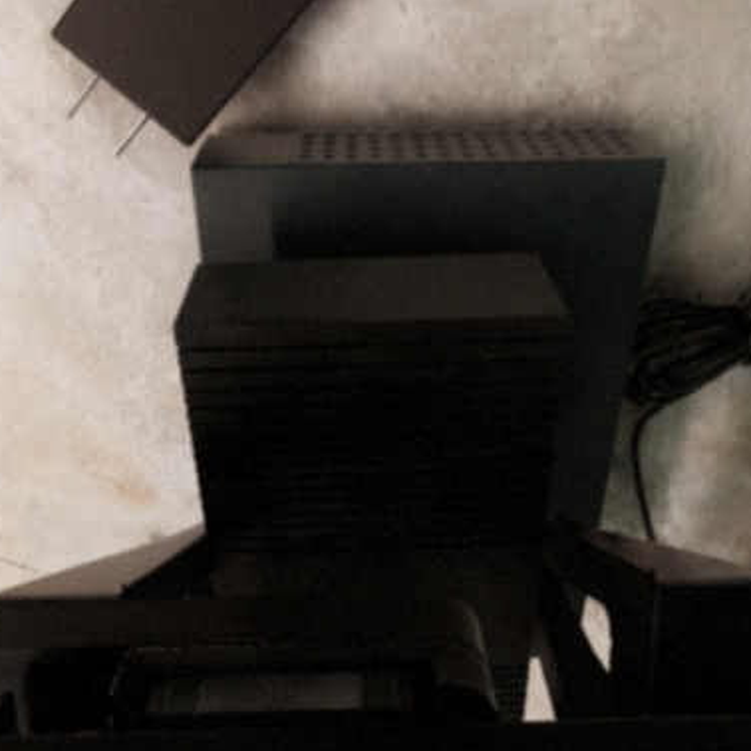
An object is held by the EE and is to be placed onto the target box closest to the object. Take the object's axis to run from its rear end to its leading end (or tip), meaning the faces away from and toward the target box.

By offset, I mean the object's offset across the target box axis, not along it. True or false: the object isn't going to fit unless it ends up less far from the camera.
True
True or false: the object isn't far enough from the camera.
False
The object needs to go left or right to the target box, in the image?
Right
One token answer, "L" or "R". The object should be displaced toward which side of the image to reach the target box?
R
